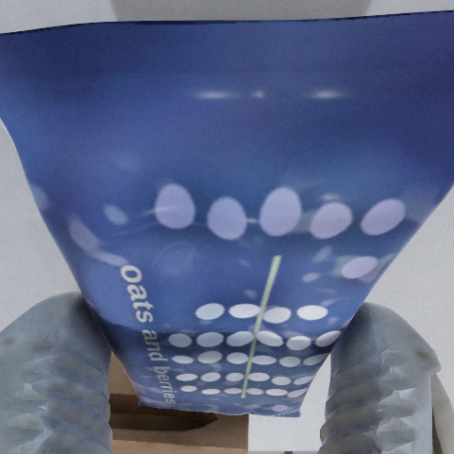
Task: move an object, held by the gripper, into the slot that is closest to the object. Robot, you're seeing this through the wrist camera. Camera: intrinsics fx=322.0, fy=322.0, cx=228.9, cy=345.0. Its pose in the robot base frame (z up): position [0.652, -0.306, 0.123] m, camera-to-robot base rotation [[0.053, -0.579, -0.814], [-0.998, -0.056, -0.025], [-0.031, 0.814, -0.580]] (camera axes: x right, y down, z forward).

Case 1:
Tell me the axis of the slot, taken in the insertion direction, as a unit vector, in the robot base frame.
[-1.00, 0.00, 0.00]
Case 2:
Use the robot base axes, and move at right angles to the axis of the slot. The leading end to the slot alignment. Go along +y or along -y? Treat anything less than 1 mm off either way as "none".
+y
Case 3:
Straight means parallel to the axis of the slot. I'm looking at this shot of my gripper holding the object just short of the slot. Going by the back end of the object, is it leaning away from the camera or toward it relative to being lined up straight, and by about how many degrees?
Toward the camera, 5°
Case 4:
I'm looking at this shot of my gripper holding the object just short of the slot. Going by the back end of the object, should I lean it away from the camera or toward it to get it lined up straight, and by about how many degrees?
Away from the camera, 5°
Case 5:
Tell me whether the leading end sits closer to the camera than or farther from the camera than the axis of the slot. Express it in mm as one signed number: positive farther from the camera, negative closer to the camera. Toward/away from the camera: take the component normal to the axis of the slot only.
-9
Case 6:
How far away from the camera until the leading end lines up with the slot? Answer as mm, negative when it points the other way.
9
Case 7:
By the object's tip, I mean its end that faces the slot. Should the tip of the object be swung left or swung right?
It should be swung left.
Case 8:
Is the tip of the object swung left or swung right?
It's swung right.
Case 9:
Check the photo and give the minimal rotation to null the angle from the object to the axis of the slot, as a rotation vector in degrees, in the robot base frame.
[0, 5, 0]
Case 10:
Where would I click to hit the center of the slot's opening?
[138, 411]
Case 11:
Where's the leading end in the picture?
[219, 411]
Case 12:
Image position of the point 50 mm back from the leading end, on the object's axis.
[222, 353]
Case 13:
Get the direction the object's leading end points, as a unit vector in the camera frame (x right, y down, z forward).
[-0.04, 0.51, 0.86]
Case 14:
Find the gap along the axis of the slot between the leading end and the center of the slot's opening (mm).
4 mm
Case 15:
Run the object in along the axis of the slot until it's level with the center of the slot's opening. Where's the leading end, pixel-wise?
[219, 415]
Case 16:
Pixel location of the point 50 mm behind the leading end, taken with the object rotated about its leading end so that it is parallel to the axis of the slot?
[224, 341]
